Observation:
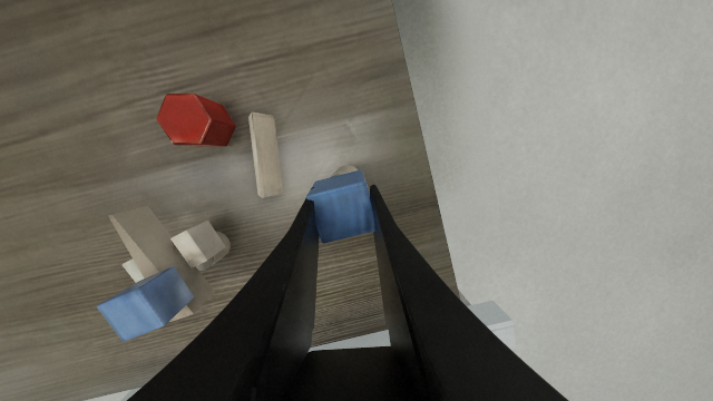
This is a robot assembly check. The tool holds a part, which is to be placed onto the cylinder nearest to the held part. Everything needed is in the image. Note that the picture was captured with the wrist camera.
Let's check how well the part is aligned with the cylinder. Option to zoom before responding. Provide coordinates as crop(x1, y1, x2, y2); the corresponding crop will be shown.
crop(270, 130, 390, 250)
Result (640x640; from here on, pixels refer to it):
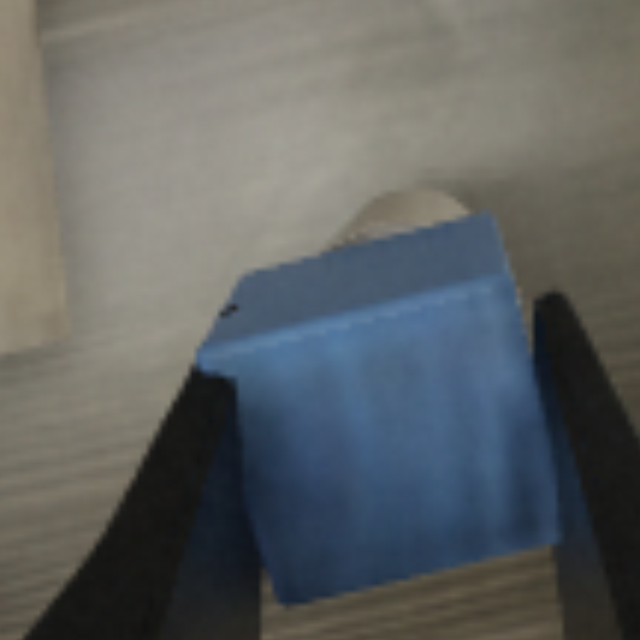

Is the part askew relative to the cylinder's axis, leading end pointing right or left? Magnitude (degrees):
0°

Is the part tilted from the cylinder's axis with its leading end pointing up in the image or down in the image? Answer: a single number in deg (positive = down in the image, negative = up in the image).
-7

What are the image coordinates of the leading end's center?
x=396, y=354

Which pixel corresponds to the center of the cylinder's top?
x=403, y=347

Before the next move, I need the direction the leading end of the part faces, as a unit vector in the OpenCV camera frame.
[-0.03, -0.31, 0.95]

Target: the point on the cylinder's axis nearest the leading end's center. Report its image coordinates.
x=402, y=353

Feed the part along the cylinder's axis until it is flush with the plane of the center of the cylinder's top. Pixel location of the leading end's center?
x=397, y=348
